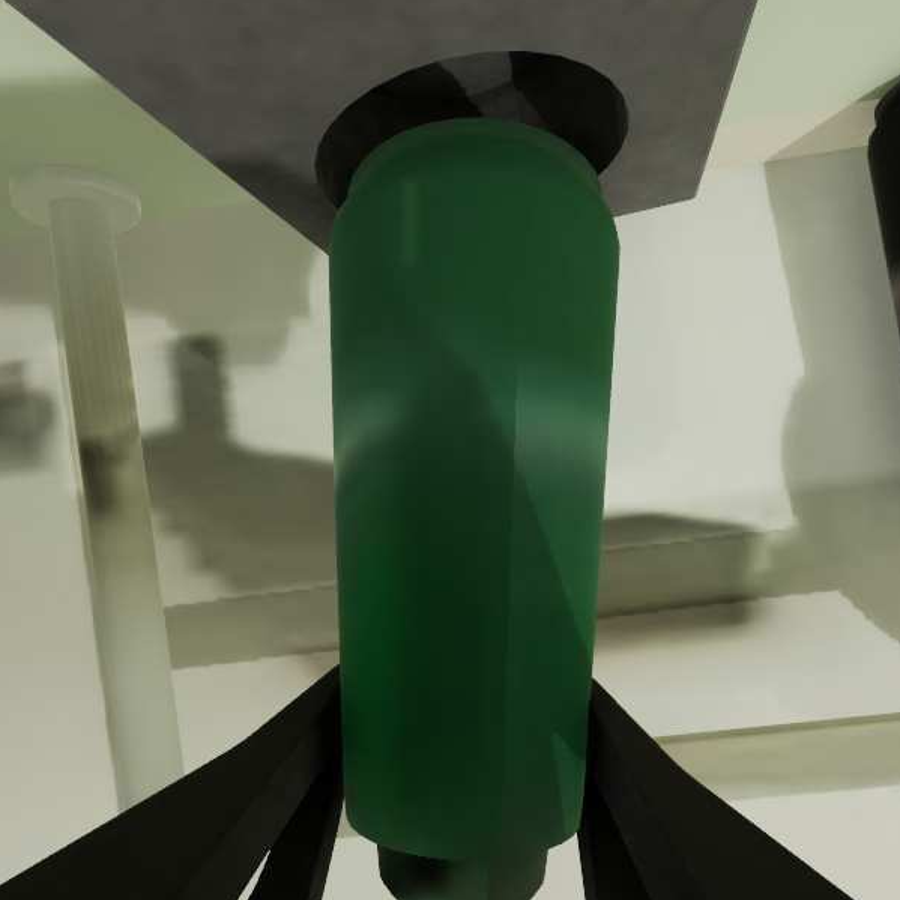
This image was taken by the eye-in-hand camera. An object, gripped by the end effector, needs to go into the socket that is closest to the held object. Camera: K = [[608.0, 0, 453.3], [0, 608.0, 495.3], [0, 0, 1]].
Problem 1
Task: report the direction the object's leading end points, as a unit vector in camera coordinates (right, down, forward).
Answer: [0.02, -0.99, 0.16]

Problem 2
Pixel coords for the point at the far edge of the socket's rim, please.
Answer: [478, 230]

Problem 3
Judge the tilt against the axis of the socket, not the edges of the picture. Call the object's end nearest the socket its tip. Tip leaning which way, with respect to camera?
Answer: Away from the camera.

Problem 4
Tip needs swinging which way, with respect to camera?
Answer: Toward the camera.

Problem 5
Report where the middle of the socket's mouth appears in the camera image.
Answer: [470, 164]

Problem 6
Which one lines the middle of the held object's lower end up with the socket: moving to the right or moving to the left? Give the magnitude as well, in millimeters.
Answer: Right, 0.5 mm

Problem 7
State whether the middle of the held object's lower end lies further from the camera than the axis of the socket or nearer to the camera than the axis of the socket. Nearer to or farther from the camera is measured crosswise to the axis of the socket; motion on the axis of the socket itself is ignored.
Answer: Further

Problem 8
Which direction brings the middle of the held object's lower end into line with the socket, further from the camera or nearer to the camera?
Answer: Nearer

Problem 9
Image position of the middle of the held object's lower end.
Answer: [474, 213]

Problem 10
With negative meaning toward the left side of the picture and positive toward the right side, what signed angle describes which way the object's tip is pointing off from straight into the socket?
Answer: +8°

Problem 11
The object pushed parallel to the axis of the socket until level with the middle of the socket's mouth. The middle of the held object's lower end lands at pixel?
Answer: [470, 186]

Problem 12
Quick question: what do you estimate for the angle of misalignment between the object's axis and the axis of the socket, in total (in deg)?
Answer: 13°
